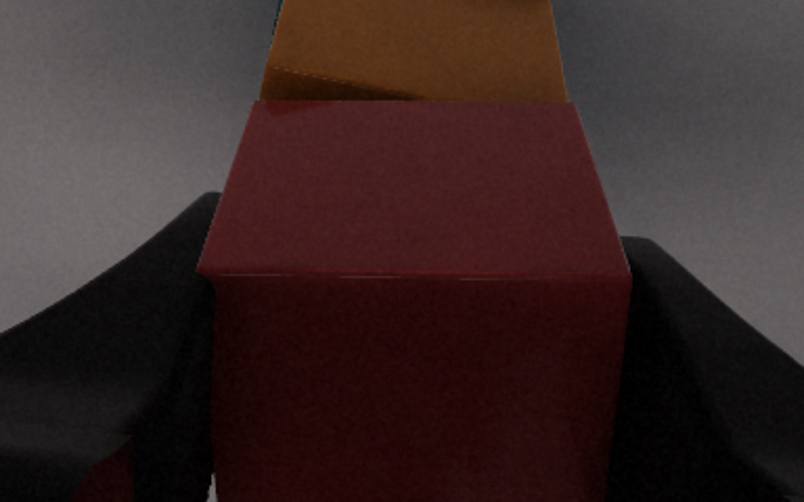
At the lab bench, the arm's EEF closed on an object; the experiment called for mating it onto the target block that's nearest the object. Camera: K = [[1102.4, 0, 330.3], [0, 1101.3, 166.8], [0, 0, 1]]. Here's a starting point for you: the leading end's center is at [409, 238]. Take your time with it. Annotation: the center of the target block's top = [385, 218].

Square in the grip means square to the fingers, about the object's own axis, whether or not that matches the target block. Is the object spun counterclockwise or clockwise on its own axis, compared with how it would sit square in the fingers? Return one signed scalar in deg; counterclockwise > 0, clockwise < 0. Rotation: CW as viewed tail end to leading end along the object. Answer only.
6
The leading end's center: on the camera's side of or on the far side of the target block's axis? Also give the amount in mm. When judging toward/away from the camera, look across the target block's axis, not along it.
camera's side, 0.5 mm
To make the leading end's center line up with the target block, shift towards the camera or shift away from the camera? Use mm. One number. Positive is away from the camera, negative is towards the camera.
0.5
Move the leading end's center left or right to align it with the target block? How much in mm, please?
left, 3.4 mm
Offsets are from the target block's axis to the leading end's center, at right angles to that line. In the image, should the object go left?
Yes
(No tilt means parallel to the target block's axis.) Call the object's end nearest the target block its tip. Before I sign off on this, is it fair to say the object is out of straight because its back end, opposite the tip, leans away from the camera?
No
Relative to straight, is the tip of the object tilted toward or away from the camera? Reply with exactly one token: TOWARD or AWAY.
AWAY
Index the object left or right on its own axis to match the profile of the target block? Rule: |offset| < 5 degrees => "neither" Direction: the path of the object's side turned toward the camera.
right
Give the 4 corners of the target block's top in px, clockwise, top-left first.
[264, 60], [577, 129], [487, 351], [217, 295]
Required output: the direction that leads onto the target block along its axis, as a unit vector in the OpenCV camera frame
[0.08, -0.57, 0.82]
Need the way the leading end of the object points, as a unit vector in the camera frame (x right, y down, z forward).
[0.07, -0.45, 0.89]
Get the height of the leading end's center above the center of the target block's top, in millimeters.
4.8 mm
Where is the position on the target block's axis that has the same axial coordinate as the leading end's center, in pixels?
[383, 240]
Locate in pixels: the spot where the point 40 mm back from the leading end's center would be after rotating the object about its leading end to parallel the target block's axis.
[401, 480]
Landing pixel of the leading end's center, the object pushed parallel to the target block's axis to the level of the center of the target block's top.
[410, 216]
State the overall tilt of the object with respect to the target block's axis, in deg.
8 degrees
